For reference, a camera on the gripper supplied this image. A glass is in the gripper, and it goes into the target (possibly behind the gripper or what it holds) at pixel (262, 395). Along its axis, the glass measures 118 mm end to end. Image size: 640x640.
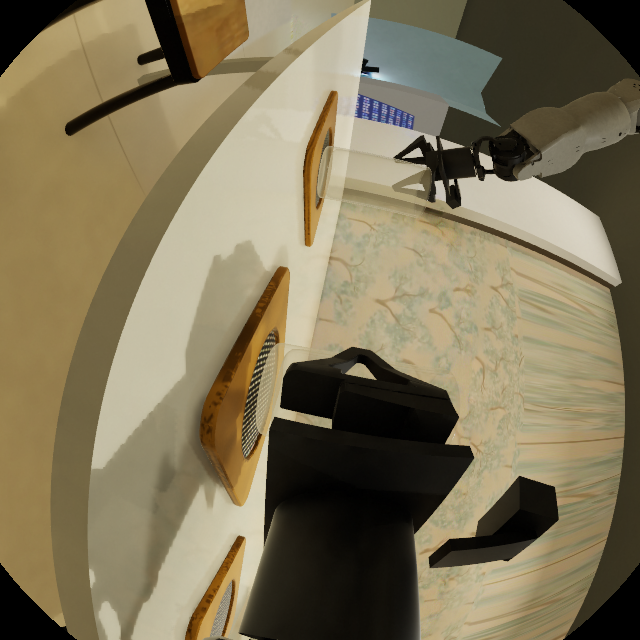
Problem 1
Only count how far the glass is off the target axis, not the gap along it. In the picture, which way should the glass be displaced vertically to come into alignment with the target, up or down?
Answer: Down

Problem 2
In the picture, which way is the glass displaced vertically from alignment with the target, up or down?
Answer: Up

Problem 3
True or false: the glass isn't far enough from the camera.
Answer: True

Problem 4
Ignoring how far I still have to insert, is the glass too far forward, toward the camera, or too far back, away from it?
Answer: It's too far forward.

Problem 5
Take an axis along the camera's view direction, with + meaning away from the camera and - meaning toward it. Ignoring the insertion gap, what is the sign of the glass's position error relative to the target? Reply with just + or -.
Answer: -
